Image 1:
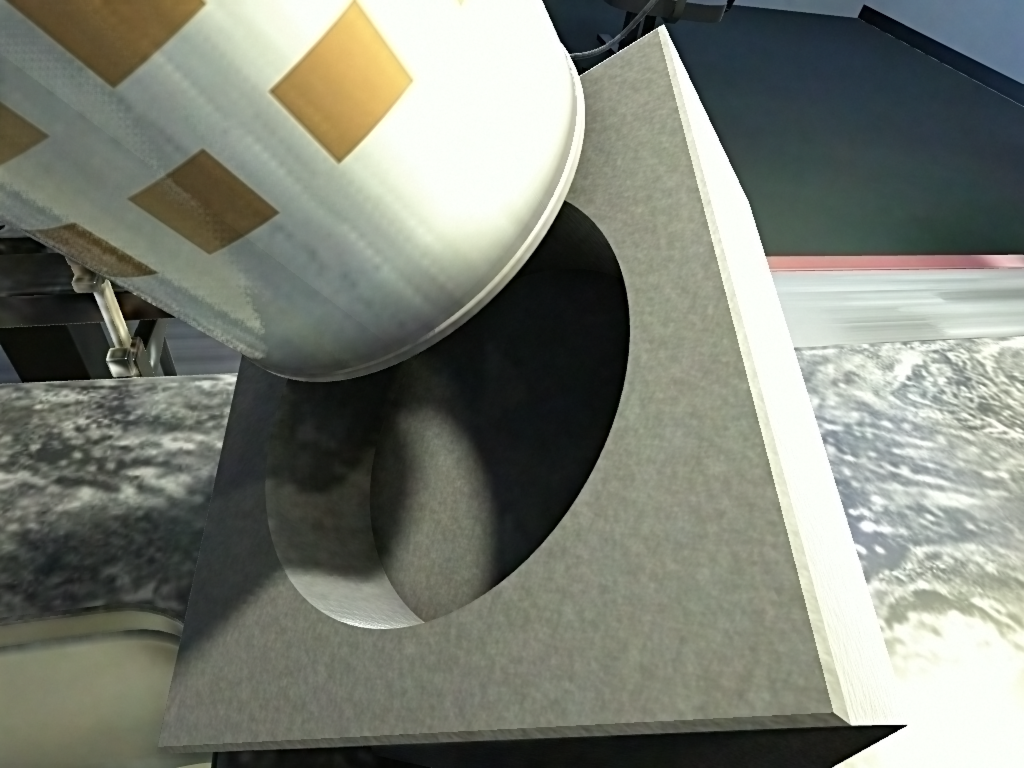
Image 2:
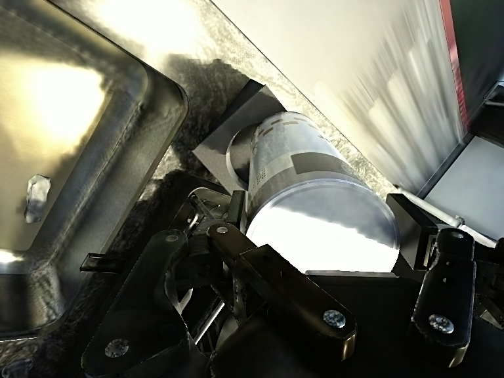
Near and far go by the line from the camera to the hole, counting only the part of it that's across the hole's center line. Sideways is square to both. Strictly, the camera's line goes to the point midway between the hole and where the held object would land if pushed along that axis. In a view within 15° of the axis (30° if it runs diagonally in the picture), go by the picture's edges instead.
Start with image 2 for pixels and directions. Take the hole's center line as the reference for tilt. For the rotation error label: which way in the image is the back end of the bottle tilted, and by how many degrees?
Right, 3°

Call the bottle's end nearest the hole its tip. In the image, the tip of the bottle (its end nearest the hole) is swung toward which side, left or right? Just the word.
left

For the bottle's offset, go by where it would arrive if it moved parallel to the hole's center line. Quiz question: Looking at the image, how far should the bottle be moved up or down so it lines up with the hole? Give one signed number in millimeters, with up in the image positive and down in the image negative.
-15.6 mm

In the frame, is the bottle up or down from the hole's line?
It's up from the line in the frame.

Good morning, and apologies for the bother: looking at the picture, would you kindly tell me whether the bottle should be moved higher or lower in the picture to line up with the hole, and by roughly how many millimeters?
Lower, by 15.6 mm

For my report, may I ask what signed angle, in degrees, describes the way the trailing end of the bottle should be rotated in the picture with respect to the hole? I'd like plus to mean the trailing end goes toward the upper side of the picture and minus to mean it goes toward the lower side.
+8°

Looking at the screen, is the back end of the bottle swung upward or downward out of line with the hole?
downward

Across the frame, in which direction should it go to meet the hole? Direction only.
left
